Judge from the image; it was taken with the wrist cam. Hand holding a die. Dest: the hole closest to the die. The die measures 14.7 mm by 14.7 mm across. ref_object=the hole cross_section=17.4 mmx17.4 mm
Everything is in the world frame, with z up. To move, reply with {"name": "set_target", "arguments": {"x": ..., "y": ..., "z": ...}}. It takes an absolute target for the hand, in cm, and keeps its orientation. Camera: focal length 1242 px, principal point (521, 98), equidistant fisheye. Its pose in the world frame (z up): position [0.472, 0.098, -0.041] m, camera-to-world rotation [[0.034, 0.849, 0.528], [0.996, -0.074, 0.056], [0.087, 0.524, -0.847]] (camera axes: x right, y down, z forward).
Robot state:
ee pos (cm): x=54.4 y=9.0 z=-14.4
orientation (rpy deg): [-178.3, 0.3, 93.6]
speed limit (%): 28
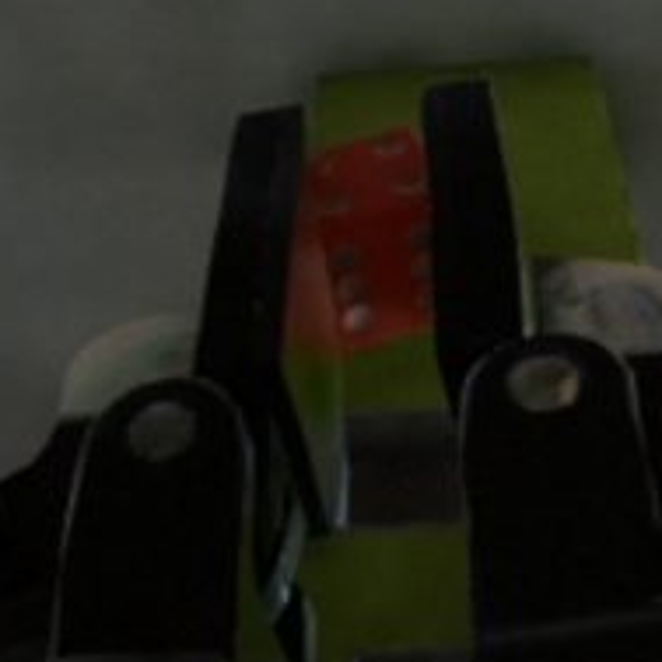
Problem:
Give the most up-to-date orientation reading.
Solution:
[-178.3, 0.3, 93.6]
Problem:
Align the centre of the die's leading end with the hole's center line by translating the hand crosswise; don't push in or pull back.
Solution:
{"name": "set_target", "arguments": {"x": 54.4, "y": 9.0, "z": -14.4}}
